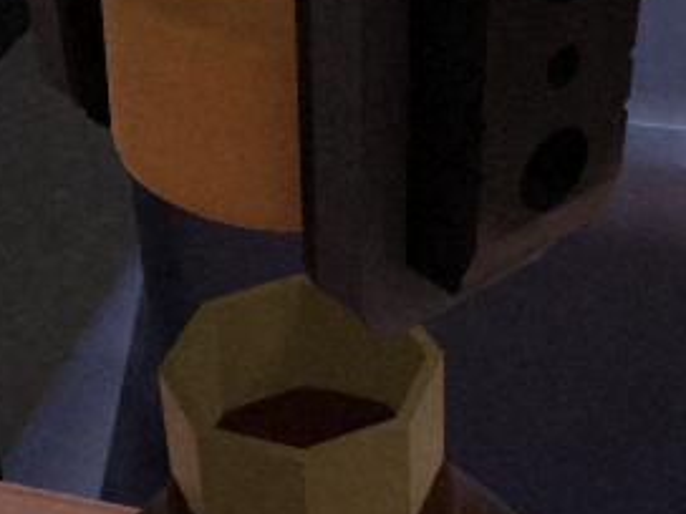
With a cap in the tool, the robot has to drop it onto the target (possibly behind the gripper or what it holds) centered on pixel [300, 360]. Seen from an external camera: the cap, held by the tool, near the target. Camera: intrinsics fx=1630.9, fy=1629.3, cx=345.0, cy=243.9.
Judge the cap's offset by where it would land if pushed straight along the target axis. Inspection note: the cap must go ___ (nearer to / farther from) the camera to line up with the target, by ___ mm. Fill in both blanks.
Nearer to, 1 mm
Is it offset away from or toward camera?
Away
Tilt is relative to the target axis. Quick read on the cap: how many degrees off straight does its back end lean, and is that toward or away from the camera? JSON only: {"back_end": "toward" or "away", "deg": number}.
{"back_end": "away", "deg": 2}
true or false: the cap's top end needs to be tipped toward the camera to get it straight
true
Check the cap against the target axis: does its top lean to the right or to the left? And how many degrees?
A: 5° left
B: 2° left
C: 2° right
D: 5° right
C
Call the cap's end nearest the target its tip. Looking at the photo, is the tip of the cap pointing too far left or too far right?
It's pointing too far left.
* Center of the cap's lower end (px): (302, 131)
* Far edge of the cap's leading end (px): (296, 42)
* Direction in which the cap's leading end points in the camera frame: [-0.01, 0.82, 0.57]
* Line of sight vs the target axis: 49°
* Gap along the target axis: 23 mm
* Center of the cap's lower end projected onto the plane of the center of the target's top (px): (314, 349)
